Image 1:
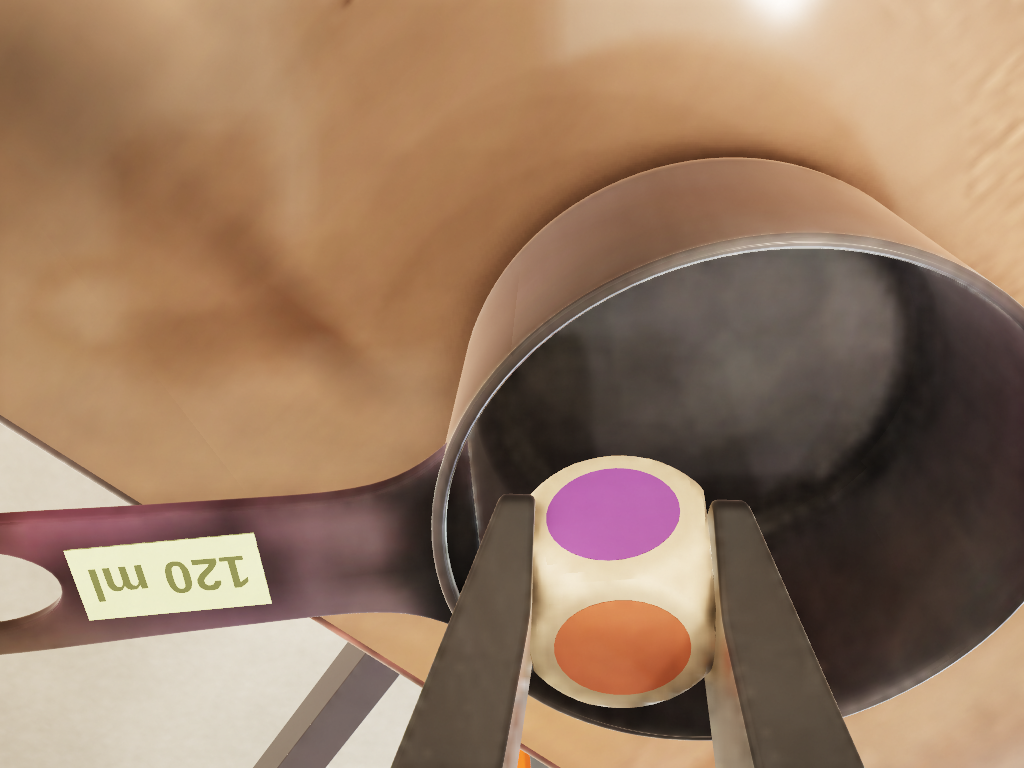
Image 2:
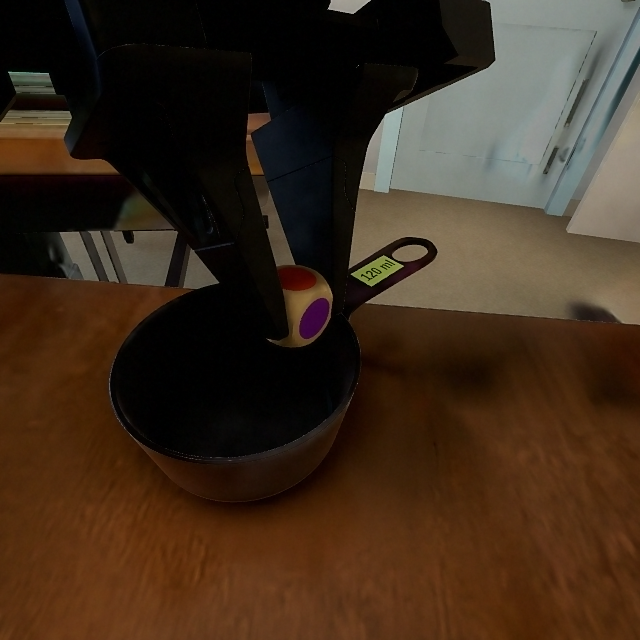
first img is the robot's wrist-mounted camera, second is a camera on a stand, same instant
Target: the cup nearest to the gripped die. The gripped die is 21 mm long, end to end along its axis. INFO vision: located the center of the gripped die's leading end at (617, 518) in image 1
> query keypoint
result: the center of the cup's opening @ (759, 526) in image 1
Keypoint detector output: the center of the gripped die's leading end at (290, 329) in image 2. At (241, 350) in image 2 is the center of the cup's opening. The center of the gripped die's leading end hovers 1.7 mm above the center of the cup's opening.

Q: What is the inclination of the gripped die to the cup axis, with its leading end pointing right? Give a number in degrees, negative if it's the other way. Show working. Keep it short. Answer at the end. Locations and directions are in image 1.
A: Leading end at (617, 518)
20 mm back along its center line: (622, 640)
If it were straight, that would be at (641, 633)
The difference has a component of 20.4 px left
At about 9.07 px/mm, that's 20.4 / 9.07 = 2.2 mm
Its rear end leans asin(2.2 / 20) = 6° that way, so its leading end points right
Final answer: 6
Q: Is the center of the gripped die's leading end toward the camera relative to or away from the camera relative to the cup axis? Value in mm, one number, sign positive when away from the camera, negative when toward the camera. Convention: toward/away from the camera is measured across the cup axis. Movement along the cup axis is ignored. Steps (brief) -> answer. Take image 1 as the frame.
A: Image 1: leading end at (617, 518), cup at (759, 526)
Image 2: leading end at (290, 329), cup at (241, 350)
Let g be the gap along the axis, d the offset away from image 1's camera, and s the offset to the right in image 1
s ≈ -16.8 mm
In image 1 it looks -6.5 mm out along the axis: 0.67 g + 0.74 d + 0.06 s = -6.5
In image 2 it looks 18.2 mm across the axis (right is positive): -0.7 d - 0.71 s = 18.2
Solving: g = 1.7 mm, d = -9.0 mm
Final answer: -9.0
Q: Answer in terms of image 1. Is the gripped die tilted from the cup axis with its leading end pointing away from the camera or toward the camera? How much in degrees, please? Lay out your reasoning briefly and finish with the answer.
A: If it were straight, the gripped die would be seen about 40° from end-on
It's seen about 42° from end-on
Its rear end leans 42 - 40 = 2° away from the camera, so its leading end points toward the camera
Final answer: toward, 2°
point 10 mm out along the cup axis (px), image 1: (778, 579)
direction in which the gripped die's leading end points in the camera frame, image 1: [0.05, -0.58, 0.82]
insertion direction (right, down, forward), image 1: [-0.05, -0.53, 0.84]
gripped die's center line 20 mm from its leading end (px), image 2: (293, 281)
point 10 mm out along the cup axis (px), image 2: (238, 329)
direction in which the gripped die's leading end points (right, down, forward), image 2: [-0.09, 0.81, 0.58]
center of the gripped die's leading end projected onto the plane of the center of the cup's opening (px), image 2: (290, 333)
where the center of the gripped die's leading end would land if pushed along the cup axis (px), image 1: (615, 509)
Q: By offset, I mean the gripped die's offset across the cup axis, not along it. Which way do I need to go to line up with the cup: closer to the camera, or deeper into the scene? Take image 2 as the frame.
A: Closer to the camera.
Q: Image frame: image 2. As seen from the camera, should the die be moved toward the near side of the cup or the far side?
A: near
